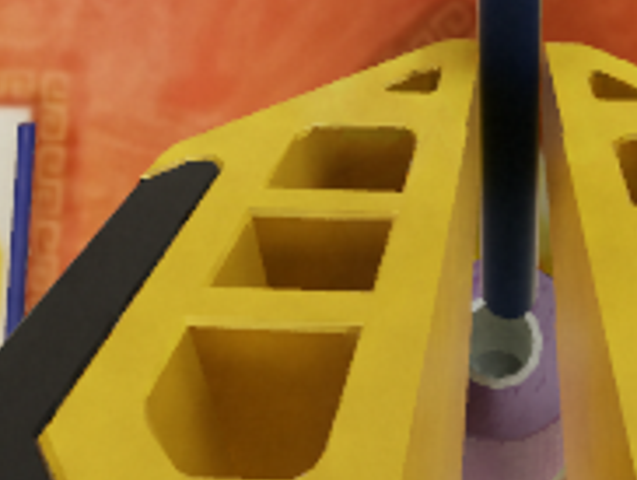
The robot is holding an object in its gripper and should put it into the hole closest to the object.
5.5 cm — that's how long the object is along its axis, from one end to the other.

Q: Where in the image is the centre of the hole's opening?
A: (497, 339)
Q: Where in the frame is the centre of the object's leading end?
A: (508, 296)
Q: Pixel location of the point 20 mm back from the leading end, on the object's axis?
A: (509, 174)
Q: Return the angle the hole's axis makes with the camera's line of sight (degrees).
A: 31
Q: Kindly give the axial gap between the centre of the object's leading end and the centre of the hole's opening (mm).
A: 13.3
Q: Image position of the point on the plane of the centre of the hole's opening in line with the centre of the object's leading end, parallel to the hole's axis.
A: (508, 359)
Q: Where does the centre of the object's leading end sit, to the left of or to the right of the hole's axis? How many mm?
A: 1.5 mm right
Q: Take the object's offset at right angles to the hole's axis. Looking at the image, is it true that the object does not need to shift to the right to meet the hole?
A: Yes
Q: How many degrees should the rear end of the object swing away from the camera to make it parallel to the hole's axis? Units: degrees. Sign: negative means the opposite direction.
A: -5
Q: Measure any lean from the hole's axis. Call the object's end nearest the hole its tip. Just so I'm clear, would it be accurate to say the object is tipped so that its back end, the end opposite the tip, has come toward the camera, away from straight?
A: No
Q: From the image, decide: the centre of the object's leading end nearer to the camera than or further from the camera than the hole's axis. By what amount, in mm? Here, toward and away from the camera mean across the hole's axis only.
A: 2.5 mm nearer
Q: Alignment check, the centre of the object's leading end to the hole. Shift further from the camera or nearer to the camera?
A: Further
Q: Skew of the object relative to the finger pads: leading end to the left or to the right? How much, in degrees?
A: 0°
